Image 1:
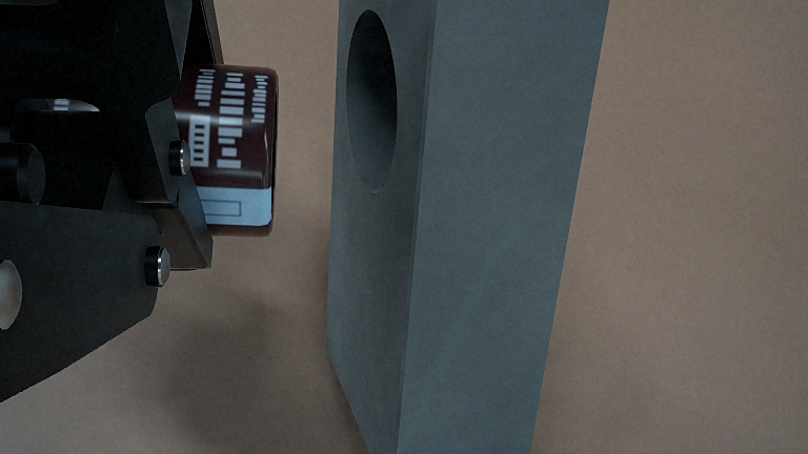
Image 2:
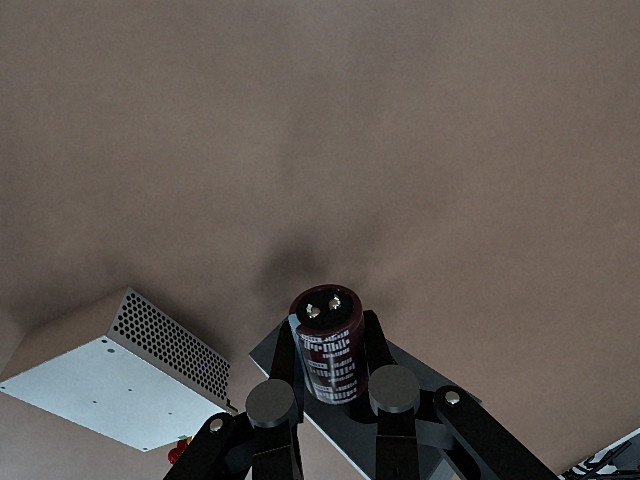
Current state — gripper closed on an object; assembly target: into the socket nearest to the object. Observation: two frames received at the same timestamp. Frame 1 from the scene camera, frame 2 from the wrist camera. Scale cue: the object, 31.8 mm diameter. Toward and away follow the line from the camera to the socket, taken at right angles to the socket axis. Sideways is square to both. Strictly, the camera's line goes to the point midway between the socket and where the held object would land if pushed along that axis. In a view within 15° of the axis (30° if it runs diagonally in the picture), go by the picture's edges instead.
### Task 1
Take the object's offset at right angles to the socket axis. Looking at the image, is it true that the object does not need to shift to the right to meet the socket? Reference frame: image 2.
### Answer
No
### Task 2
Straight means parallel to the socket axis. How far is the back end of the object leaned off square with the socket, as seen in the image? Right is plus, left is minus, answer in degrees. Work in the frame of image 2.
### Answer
12.2°
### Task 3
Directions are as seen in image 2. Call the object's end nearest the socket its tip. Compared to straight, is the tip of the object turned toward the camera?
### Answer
Yes
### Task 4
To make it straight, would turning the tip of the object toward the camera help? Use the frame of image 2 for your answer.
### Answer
No
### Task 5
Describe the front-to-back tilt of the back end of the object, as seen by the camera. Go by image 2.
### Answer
Leaning away from the camera
